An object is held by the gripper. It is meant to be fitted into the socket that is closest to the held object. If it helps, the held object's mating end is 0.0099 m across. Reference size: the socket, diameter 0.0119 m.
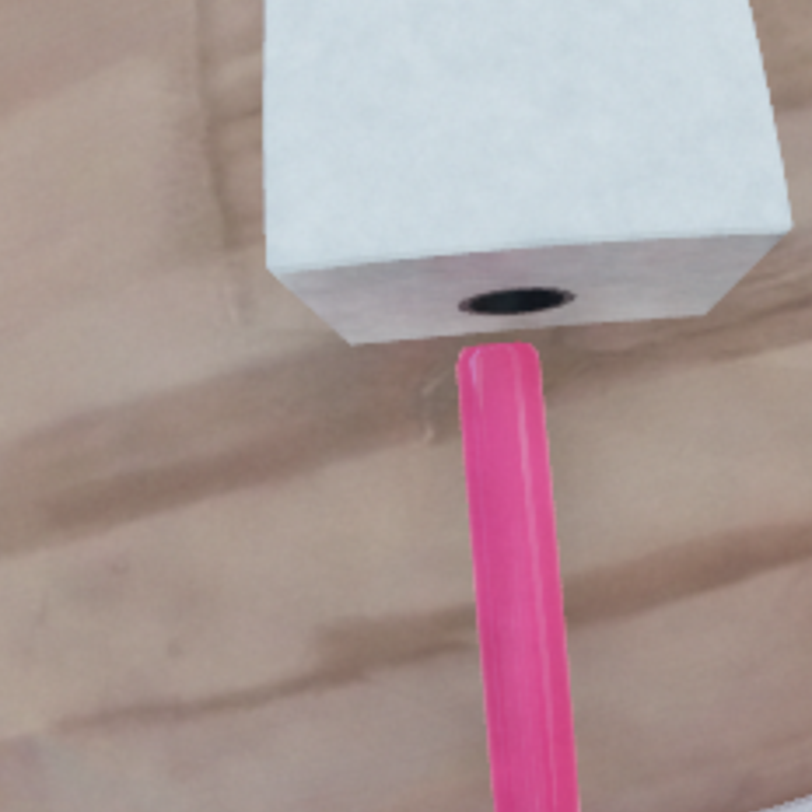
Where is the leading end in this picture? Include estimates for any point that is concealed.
(496, 347)

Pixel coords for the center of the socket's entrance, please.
(516, 302)

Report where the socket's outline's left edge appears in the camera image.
(467, 306)

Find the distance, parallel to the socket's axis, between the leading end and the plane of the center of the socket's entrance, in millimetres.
6.5 mm

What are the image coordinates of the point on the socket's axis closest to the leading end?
(521, 354)

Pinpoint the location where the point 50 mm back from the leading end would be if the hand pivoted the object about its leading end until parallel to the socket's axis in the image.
(532, 775)

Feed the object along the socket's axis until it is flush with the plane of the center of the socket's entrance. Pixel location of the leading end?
(491, 292)

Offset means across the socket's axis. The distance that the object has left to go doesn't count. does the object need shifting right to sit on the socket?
yes

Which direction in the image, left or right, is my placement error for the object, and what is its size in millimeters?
Left, 2.8 mm

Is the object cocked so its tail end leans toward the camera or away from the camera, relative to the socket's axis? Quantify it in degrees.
away, 3.9°

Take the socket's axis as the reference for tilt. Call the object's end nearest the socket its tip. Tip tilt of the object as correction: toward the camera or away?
As correction, the tip should be tilted 3.9° away from the camera.

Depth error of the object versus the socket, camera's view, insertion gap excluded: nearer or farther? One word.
nearer

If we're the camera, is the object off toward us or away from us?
toward us

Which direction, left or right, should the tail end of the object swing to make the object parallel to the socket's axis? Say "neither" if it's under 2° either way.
neither
